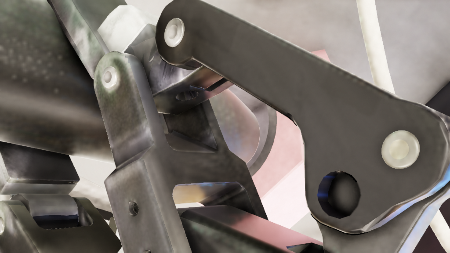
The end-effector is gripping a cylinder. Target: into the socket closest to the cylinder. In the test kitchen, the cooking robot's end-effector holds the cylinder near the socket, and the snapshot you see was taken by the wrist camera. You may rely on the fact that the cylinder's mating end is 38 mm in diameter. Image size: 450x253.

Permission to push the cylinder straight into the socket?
No. Move the cylinder 2.9 mm up in the image and 9.7 mm away from the camera. Then slide it straight in.
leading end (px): [237, 139]
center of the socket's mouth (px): [229, 129]
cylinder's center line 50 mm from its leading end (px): [138, 107]
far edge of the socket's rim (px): [197, 119]
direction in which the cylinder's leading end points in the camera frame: [0.66, 0.22, 0.72]
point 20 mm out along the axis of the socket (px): [195, 119]
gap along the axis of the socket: 4.3 mm
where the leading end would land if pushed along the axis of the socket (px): [243, 141]
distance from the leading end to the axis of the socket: 10.1 mm
